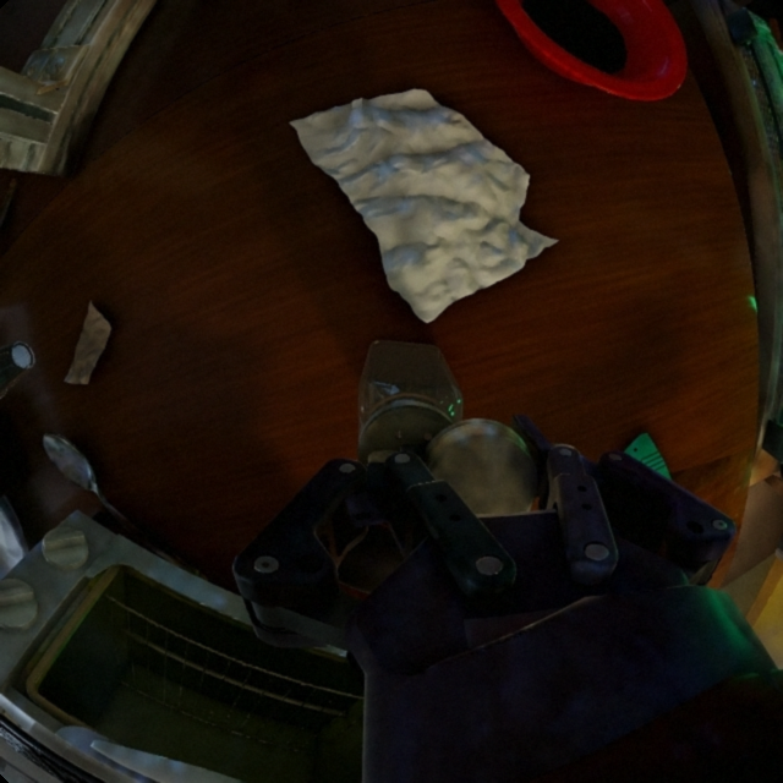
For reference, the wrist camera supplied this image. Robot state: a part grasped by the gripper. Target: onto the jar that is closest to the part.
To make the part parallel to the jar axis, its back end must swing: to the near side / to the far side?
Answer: Far side

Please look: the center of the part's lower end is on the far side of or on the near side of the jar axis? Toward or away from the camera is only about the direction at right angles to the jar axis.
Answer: Far side
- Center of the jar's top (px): [411, 459]
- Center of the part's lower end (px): [476, 475]
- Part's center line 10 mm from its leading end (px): [482, 488]
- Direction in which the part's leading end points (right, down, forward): [0.00, -0.26, 0.96]
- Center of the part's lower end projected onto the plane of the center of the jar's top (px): [475, 472]
